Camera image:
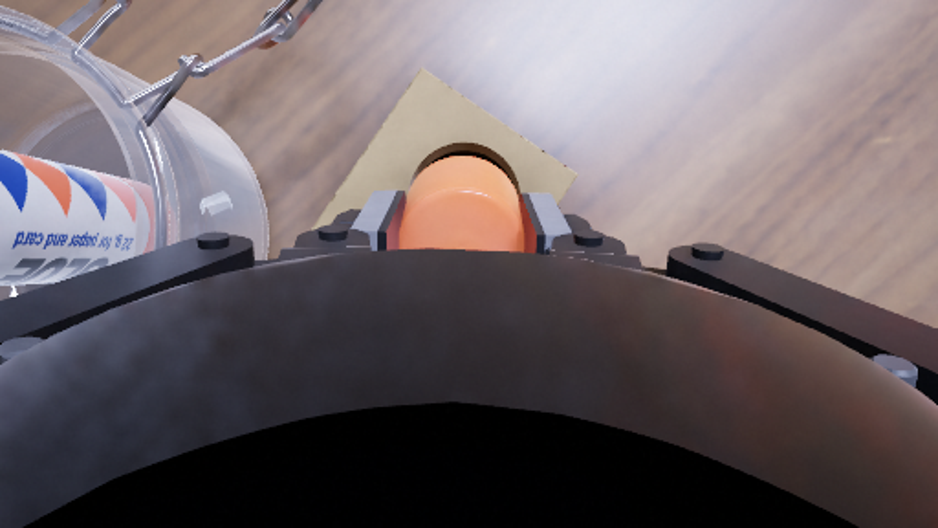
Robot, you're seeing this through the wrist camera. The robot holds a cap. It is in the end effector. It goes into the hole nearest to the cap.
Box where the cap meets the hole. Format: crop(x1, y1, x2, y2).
crop(320, 80, 580, 340)
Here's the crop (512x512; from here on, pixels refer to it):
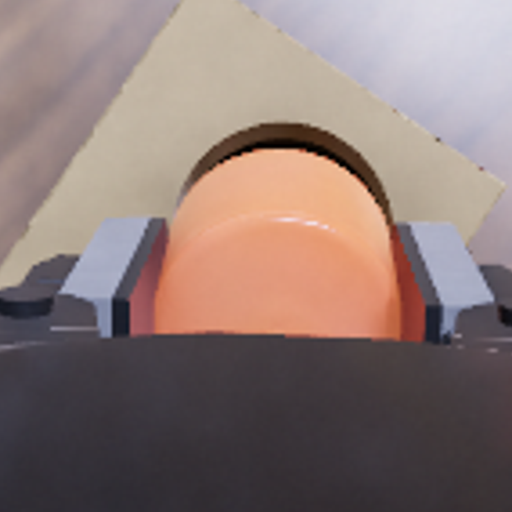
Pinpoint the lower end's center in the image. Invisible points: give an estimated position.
[279, 259]
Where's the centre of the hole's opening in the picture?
[282, 233]
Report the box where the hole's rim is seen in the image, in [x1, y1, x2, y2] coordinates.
[172, 121, 393, 344]
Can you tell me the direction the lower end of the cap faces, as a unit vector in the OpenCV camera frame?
[0.00, -0.39, 0.92]
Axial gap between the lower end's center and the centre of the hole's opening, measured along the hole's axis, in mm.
Hard to tell when looking along the axis: roughly 4 to 23 mm. A side view would help.
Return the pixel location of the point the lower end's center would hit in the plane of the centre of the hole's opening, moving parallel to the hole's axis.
[279, 263]
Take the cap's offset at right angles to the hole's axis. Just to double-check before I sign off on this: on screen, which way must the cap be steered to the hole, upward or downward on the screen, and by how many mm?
Upward, 3.8 mm
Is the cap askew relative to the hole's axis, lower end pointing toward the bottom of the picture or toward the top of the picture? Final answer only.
Up
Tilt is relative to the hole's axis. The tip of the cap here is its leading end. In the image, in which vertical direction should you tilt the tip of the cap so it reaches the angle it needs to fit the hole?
Down
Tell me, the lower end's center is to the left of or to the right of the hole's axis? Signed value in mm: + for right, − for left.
-0.4
